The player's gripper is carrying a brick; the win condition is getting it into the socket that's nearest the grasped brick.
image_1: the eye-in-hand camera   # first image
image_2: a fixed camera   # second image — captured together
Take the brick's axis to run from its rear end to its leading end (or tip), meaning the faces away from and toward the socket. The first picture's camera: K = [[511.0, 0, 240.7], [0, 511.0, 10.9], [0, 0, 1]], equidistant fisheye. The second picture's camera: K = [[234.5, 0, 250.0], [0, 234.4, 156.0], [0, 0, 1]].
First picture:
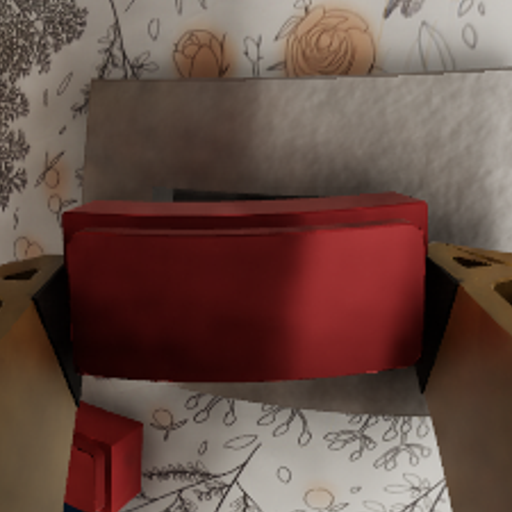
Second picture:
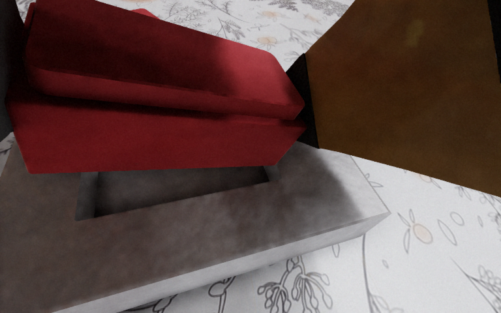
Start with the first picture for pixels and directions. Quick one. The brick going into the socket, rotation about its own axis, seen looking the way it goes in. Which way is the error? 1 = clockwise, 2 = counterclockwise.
2
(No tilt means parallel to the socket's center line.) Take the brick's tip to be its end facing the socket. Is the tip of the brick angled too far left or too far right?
Too far left
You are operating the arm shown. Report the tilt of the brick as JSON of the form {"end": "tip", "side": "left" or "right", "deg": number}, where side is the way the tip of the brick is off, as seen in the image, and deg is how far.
{"end": "tip", "side": "left", "deg": 18.8}
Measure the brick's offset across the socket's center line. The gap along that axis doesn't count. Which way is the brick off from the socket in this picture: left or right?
left
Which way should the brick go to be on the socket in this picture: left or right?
right
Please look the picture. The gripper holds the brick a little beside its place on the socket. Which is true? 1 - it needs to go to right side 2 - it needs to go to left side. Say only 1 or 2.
1
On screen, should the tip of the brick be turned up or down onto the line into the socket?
down
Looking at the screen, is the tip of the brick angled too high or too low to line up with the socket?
Too high
